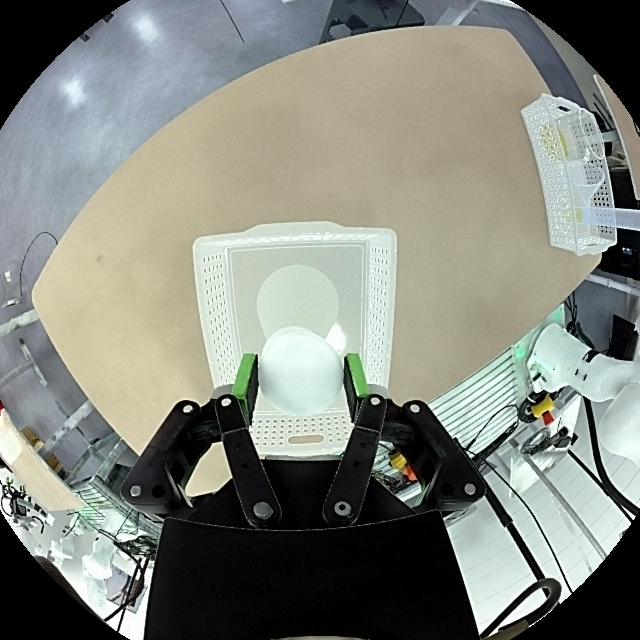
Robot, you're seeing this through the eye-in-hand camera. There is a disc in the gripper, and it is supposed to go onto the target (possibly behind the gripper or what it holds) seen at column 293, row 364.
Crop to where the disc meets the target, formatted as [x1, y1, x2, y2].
[240, 300, 370, 430]
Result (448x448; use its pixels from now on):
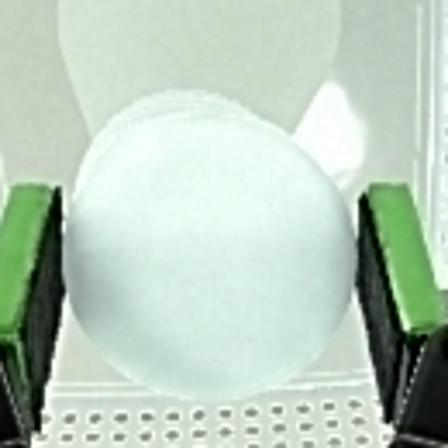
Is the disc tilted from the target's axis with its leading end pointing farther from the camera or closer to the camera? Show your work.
If it were straight, the disc would be seen about 29° from end-on
It's seen about 12° from end-on
Its rear end leans 29 - 12 = 17° closer to the camera, so its leading end points farther from the camera
Answer: farther
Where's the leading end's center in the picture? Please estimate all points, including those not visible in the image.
(209, 248)
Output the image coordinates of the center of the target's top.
(184, 221)
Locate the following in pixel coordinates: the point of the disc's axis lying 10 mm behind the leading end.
(209, 260)
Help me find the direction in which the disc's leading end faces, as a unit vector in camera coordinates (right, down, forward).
[-0.07, 0.00, 1.00]
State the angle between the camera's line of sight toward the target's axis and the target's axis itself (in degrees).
28°
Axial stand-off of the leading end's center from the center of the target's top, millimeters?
10.1 mm
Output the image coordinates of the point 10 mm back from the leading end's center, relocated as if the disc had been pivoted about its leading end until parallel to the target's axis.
(209, 276)
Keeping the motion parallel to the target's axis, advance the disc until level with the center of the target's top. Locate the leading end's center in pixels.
(210, 224)
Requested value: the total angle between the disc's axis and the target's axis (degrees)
18°
